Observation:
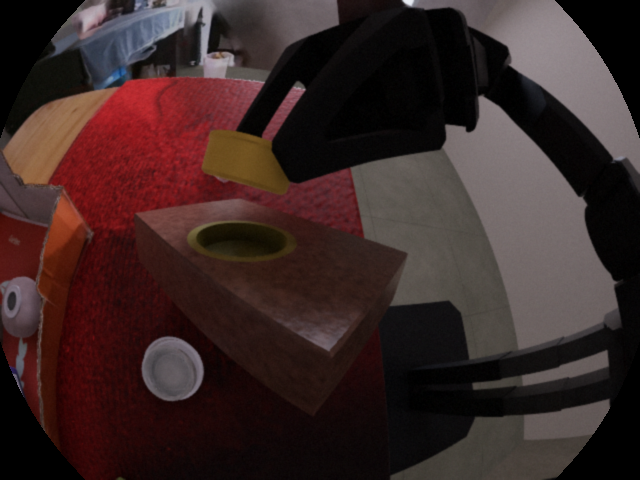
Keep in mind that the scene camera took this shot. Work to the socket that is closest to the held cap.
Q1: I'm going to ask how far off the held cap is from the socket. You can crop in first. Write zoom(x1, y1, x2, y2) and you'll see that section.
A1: zoom(150, 130, 350, 330)
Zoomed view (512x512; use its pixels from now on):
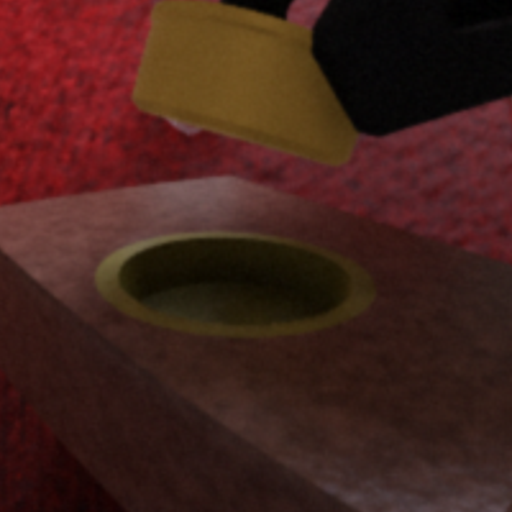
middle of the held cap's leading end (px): [237, 137]
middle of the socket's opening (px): [236, 273]
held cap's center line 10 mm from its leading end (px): [261, 64]
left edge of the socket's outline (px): [120, 267]
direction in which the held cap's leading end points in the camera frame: [-0.30, 0.95, 0.12]
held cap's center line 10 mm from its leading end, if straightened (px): [246, 60]
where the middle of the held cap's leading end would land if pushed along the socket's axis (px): [228, 268]
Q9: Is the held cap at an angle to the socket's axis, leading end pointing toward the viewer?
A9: yes
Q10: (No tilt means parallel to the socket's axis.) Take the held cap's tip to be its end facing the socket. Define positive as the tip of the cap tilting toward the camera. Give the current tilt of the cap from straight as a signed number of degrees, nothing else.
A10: 8.8
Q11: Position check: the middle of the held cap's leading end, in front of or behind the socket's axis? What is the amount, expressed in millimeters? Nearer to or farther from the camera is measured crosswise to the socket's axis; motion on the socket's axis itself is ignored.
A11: behind, 2 mm
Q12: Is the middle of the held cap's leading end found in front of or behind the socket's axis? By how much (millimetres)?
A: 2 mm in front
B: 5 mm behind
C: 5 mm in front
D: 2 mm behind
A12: D
